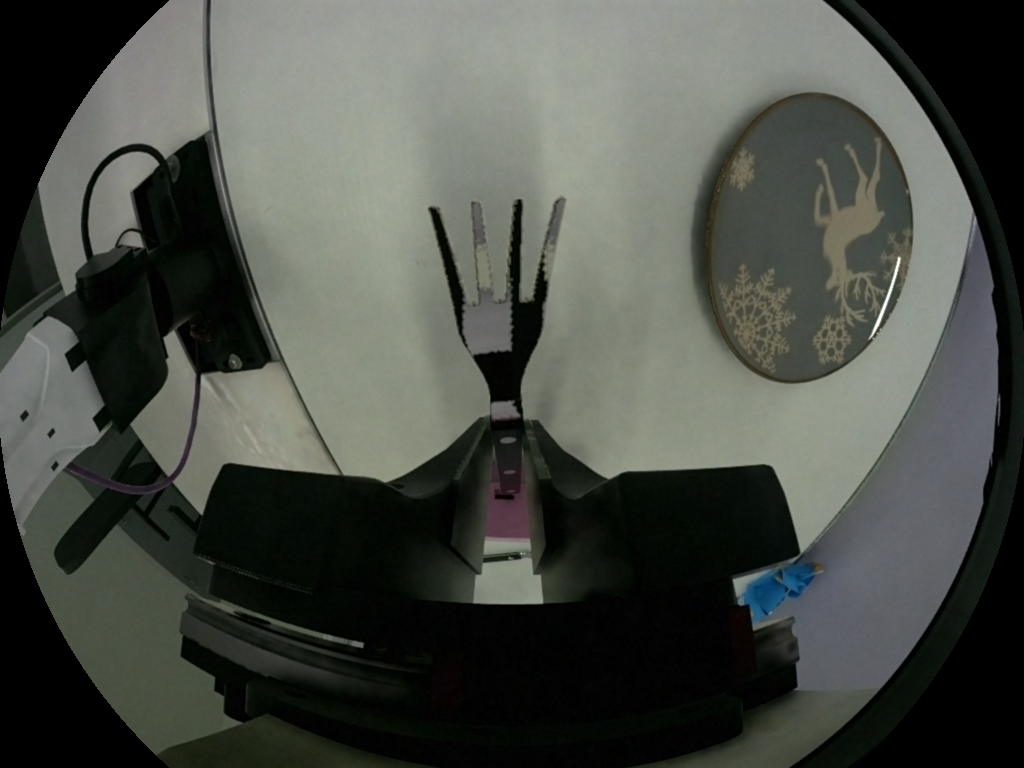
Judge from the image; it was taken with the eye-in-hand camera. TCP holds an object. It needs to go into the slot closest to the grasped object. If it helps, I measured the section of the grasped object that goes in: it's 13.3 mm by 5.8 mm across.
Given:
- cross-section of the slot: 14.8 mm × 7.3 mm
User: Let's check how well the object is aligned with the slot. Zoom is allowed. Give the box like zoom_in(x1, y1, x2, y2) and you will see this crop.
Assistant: zoom_in(470, 420, 570, 520)
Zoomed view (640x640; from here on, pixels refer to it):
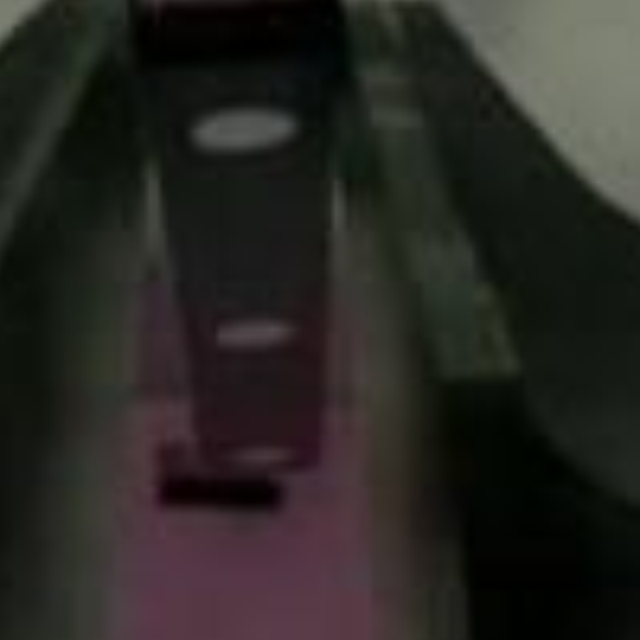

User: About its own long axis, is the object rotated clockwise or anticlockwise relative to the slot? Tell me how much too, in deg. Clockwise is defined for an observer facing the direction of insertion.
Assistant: Anticlockwise, 7 degrees

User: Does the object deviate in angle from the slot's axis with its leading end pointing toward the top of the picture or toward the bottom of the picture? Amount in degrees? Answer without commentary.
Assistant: 0 degrees

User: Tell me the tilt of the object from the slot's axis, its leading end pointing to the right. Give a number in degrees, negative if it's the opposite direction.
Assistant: 0

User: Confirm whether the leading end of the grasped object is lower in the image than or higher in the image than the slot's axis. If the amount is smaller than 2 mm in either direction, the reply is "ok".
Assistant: ok

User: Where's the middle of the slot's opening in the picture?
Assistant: (217, 476)

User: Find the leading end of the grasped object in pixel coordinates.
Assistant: (260, 456)

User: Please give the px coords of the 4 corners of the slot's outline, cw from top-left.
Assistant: (152, 442), (285, 447), (283, 510), (149, 505)

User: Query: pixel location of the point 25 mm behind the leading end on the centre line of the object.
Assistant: (257, 399)

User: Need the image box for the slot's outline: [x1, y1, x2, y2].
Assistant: [149, 442, 285, 510]

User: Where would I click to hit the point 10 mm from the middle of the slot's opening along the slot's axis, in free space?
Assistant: (215, 457)

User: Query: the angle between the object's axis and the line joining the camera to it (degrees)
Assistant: 13 degrees

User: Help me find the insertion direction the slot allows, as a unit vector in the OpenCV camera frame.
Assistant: [0.00, 0.50, 0.87]

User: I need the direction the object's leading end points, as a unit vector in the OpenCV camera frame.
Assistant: [0.01, 0.50, 0.86]

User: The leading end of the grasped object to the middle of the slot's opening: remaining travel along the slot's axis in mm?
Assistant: Can't tell exactly when looking along the axis: probably 0 to 13 mm. A look from the side would settle it.

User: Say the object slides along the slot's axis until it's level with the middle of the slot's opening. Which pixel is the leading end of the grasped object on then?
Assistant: (260, 475)

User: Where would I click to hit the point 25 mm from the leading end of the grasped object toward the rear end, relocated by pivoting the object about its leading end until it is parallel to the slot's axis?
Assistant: (258, 400)
